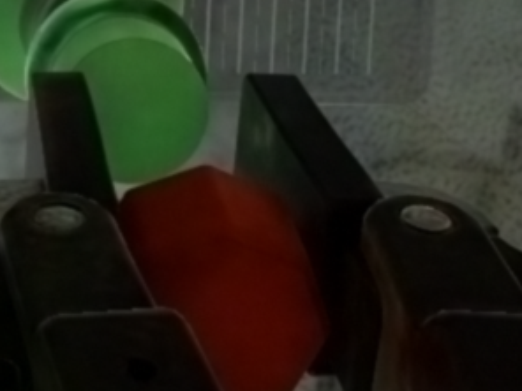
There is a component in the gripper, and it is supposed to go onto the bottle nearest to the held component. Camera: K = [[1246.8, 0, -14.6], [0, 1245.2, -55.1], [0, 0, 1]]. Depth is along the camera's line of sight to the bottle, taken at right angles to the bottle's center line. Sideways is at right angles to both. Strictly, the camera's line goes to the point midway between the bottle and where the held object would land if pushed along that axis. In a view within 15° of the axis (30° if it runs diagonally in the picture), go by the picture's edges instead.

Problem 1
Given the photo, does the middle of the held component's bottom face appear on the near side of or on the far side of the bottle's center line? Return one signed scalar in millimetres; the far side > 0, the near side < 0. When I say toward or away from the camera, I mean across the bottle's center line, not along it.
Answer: 7
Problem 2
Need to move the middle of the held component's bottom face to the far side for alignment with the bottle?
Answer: no
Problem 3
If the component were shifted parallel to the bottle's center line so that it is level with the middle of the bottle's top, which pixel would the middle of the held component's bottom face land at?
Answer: (143, 158)
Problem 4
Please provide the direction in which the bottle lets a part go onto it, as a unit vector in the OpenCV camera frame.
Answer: [-0.04, -0.15, 0.99]
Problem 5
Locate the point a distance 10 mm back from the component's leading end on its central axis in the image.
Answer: (214, 313)
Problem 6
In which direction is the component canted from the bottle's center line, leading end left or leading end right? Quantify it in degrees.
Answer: 5.2 degrees right
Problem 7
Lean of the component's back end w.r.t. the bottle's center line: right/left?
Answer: left
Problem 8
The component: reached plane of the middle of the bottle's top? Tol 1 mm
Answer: no
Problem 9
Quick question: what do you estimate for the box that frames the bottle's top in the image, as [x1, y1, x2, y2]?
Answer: [58, 37, 209, 185]
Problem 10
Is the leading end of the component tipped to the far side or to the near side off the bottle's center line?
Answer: near side
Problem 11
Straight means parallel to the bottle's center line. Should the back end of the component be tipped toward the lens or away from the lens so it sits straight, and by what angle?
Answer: Toward the lens, 9.3°
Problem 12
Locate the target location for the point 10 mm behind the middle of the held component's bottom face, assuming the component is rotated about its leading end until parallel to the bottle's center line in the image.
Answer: (216, 297)
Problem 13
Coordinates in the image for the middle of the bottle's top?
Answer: (133, 112)
